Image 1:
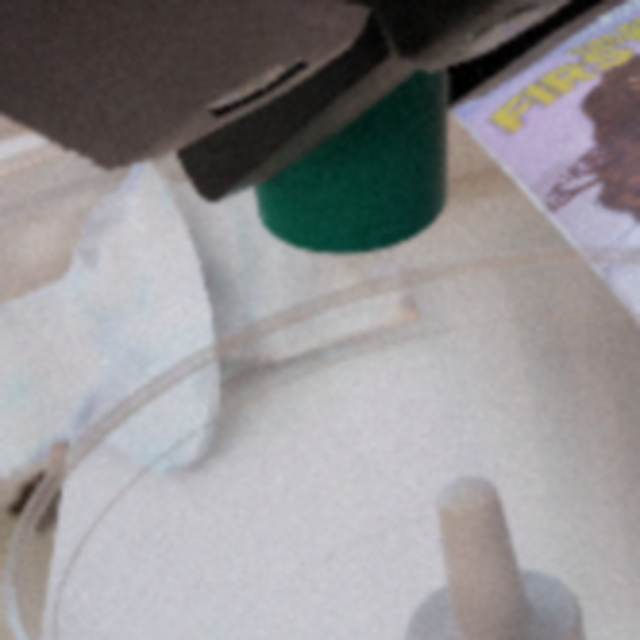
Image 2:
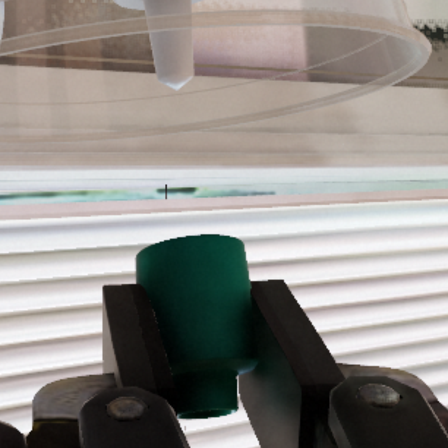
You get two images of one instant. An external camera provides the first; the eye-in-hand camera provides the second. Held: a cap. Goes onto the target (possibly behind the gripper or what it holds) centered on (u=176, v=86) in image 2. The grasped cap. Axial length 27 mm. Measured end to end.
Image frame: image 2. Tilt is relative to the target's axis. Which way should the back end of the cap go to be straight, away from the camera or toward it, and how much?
Away from the camera, 16 degrees.
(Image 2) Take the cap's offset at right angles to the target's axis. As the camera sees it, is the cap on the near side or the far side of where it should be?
the far side
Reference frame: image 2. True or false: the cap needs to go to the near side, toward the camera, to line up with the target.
True
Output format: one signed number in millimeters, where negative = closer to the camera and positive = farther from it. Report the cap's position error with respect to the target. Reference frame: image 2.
5.4
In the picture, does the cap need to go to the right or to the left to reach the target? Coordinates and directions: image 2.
It needs to go to the right.
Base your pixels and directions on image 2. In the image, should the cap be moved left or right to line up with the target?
Right
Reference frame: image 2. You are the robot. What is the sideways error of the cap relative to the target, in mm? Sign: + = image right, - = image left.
-0.6 mm
